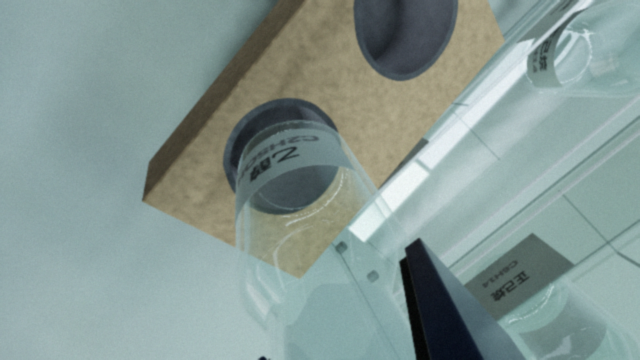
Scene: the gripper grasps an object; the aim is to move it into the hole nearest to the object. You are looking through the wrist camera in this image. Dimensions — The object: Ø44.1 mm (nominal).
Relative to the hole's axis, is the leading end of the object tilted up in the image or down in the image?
Up
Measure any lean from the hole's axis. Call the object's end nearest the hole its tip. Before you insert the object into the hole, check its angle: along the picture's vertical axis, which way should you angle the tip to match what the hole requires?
Down
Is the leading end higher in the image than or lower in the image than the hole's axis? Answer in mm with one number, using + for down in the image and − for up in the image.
1
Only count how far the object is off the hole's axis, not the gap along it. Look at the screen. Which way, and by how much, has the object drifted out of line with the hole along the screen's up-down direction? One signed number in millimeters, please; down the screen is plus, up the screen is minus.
+1 mm
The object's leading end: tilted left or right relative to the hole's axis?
Right
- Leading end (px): (296, 171)
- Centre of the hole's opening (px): (287, 160)
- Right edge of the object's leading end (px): (350, 168)
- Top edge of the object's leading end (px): (295, 117)
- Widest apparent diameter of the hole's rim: 109 px
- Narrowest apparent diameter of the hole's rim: 99 px
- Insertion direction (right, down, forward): [-0.39, -0.39, 0.83]
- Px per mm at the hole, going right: 2.4
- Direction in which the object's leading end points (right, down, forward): [-0.21, -0.52, 0.83]
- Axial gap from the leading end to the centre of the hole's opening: 11 mm
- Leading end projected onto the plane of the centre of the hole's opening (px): (287, 162)
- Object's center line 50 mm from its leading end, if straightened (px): (361, 245)
